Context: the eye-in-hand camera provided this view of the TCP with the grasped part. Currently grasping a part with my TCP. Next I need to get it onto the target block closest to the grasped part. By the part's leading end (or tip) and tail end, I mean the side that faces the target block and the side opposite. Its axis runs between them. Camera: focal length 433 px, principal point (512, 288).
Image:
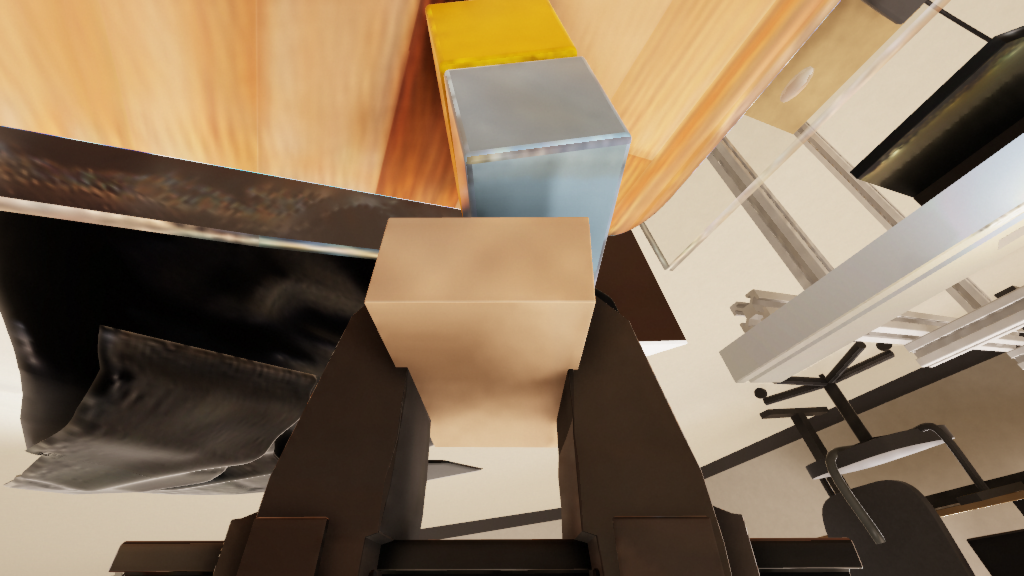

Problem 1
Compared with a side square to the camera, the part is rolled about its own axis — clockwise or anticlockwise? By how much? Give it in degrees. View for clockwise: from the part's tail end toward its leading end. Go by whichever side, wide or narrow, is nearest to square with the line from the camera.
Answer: 3 deg anticlockwise
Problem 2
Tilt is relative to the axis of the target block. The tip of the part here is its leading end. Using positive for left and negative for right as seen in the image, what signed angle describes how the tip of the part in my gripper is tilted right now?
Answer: -12°
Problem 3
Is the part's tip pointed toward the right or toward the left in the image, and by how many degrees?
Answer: Toward the right, 12°
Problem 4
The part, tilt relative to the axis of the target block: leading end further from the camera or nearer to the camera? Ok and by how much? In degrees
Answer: 2 deg further
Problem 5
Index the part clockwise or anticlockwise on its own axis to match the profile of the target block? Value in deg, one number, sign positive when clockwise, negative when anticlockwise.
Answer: 0
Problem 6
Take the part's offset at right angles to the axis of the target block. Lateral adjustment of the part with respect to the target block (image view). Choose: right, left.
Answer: Right
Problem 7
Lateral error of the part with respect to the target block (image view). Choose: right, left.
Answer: Left
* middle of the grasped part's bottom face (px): (495, 324)
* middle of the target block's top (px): (542, 263)
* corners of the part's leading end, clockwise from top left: (387, 215), (589, 215), (556, 386), (442, 386)
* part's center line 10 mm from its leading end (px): (494, 370)
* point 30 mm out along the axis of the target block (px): (582, 392)
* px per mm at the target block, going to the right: 4.6
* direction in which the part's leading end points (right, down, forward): [0.01, -0.80, 0.59]
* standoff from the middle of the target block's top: 12 mm
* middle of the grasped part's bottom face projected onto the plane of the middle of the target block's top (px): (485, 276)
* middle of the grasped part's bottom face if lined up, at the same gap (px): (557, 311)
